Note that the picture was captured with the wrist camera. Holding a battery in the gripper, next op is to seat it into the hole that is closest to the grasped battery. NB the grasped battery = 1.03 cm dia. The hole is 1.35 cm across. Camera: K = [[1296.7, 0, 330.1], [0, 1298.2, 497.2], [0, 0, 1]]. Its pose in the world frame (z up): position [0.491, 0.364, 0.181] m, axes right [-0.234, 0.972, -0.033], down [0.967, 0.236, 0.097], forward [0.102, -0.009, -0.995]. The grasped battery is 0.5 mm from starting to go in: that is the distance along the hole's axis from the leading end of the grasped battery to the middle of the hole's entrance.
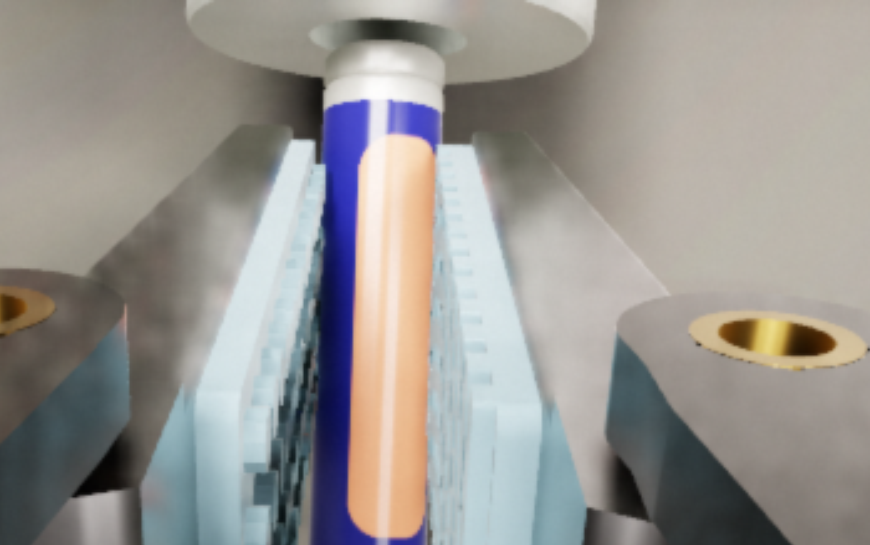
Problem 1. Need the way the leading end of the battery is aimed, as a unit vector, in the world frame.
[-0.98, -0.20, -0.07]
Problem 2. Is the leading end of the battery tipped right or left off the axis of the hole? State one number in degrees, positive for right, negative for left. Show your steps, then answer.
Leading end at [385, 45]
30 mm back along its center line: [372, 394]
If it were straight, that would be at [365, 395]
The difference has a component of 7.2 px right
At about 11.42 px/mm, that's 7.2 / 11.42 = 0.6 mm
Its rear end leans asin(0.6 / 30) = 1° that way, so its leading end points left
So: -1
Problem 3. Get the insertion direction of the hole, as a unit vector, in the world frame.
[-0.98, -0.18, 0.00]
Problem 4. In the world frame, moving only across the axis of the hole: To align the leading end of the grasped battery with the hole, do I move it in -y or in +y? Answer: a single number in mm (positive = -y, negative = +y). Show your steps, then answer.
Move right ≈ 0.2 mm, along [-0.18, 0.98, 0.00]
Move away from the camera ≈ 0.0 mm, along [0.00, 0.00, -1.00]
y: 0.2 × 0.98 + 0.0 × 0.0 = 0.2 mm
So: -0.2
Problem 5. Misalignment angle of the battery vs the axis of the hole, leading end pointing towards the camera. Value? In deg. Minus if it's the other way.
-4
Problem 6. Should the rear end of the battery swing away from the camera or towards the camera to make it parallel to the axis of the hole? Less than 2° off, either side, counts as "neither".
Away
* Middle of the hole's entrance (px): [387, 39]
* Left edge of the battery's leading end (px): [326, 44]
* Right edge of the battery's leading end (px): [444, 47]
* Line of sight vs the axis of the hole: 76°
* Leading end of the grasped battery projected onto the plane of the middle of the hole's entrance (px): [385, 39]
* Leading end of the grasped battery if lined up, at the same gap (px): [387, 45]
